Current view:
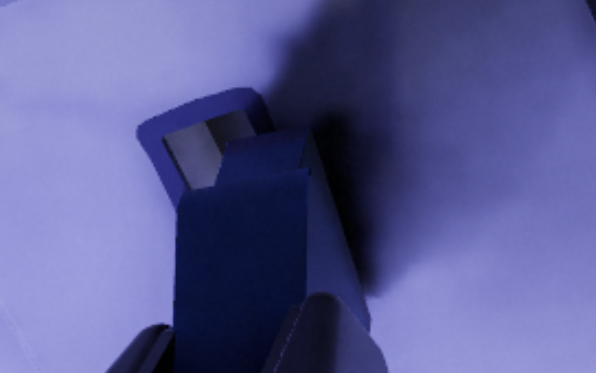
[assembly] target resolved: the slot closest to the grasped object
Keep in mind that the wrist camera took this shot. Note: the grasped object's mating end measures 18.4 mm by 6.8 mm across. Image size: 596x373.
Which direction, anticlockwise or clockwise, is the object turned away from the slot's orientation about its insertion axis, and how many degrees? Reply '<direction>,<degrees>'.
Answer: clockwise,8
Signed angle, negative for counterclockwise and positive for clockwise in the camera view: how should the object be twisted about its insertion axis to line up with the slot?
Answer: -8°
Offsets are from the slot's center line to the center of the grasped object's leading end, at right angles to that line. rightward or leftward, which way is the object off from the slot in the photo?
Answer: rightward
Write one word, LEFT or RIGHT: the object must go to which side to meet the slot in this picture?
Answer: LEFT
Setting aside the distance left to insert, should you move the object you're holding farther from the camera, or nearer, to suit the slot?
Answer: Farther
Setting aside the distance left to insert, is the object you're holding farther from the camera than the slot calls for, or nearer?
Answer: Nearer
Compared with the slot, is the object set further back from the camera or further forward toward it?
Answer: Further forward
